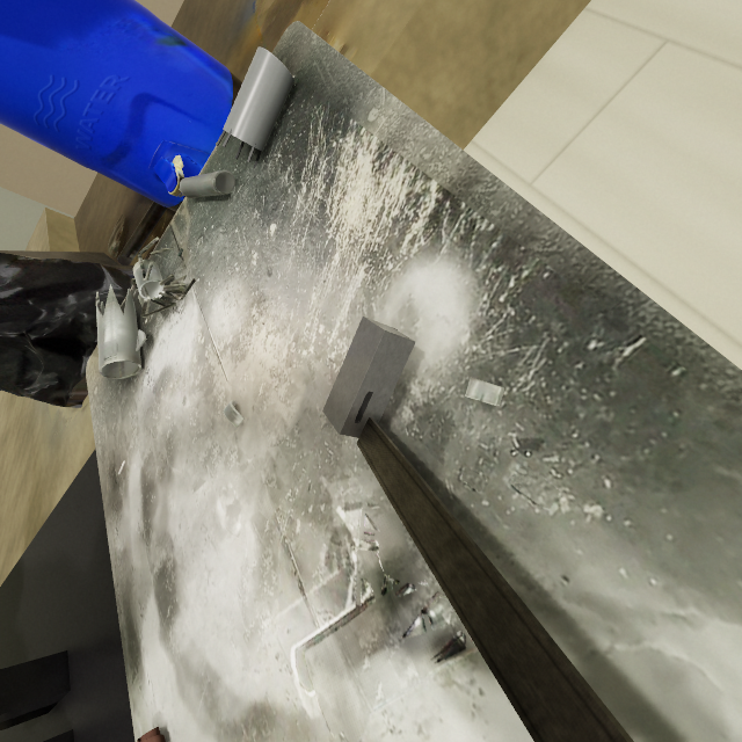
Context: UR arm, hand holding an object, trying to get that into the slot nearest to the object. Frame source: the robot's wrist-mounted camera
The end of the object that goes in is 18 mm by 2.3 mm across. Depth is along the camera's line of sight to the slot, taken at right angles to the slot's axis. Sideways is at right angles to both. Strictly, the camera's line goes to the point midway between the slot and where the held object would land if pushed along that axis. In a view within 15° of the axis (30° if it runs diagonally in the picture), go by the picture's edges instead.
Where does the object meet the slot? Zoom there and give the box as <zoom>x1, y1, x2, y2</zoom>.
<zoom>310, 350, 460, 500</zoom>
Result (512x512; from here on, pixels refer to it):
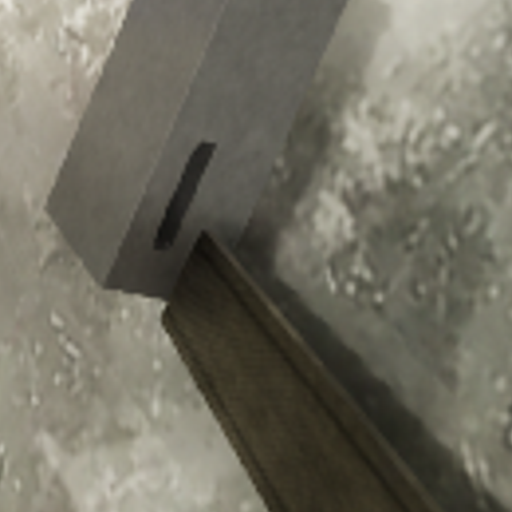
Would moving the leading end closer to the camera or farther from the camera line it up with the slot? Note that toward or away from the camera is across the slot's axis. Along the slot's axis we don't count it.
Closer
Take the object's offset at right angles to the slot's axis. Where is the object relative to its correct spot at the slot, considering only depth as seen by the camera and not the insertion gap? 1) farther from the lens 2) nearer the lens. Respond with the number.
1
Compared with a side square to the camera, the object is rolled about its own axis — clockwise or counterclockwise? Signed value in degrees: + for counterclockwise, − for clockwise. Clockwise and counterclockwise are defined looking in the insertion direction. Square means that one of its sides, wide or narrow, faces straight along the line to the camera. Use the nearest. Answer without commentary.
35
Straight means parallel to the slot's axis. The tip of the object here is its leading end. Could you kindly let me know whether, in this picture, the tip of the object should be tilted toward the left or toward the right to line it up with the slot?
The tip should be tilted toward the left.
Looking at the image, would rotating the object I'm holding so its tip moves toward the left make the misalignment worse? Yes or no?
No
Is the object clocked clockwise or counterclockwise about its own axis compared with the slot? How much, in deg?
0°
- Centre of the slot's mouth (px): (183, 196)
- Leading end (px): (185, 276)
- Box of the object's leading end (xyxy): [160, 229, 212, 323]
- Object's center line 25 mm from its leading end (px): (245, 364)
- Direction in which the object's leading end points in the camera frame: [-0.36, -0.39, 0.85]
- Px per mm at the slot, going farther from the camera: 5.1
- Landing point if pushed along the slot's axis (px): (179, 269)
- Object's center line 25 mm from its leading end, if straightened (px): (253, 359)
